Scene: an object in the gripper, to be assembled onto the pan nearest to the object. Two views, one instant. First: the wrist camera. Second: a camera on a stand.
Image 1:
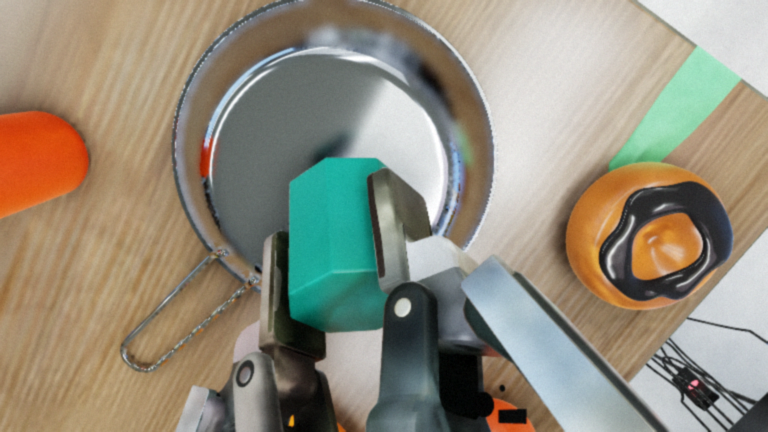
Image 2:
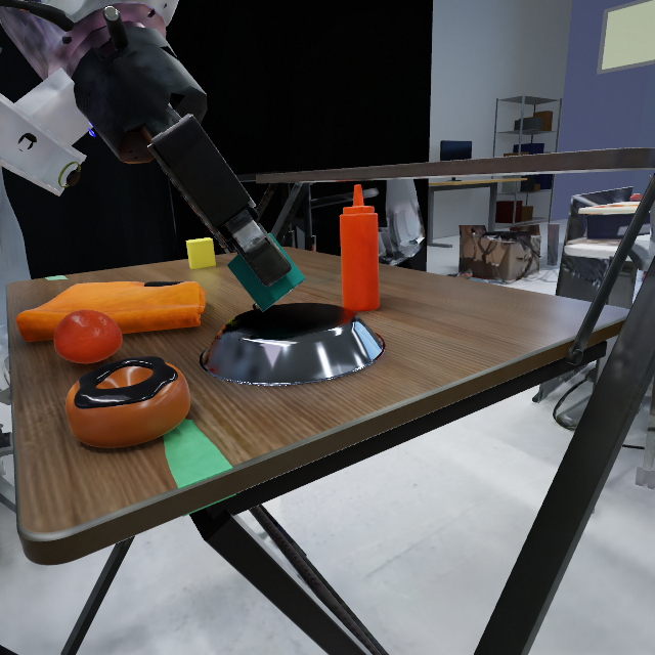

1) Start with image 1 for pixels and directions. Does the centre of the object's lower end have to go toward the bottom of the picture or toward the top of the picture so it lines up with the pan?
Up
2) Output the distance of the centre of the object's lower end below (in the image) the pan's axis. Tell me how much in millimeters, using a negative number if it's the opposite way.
1.4
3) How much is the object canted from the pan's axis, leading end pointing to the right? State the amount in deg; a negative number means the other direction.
-6
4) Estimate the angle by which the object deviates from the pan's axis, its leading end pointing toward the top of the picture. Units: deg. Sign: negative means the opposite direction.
35
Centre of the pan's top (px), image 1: (330, 180)
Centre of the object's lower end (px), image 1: (347, 196)
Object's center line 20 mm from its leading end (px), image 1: (352, 246)
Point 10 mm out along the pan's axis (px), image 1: (328, 187)
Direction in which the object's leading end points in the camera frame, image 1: [-0.12, -0.79, 0.60]
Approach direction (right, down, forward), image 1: [-0.02, -0.30, 0.95]
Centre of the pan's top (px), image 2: (292, 317)
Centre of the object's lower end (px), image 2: (284, 295)
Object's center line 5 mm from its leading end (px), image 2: (279, 290)
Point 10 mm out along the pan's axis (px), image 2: (291, 304)
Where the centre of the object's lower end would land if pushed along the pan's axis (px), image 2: (285, 319)
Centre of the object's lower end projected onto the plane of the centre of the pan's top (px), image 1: (350, 184)
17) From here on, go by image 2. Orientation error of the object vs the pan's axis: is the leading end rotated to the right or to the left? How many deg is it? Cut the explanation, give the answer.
Right, 33°
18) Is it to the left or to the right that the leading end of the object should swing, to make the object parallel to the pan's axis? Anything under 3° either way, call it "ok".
Left
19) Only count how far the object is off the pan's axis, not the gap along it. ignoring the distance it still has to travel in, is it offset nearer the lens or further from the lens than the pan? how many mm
nearer the lens, 5.5 mm
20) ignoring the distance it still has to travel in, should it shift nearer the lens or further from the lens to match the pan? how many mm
further from the lens, 5.5 mm
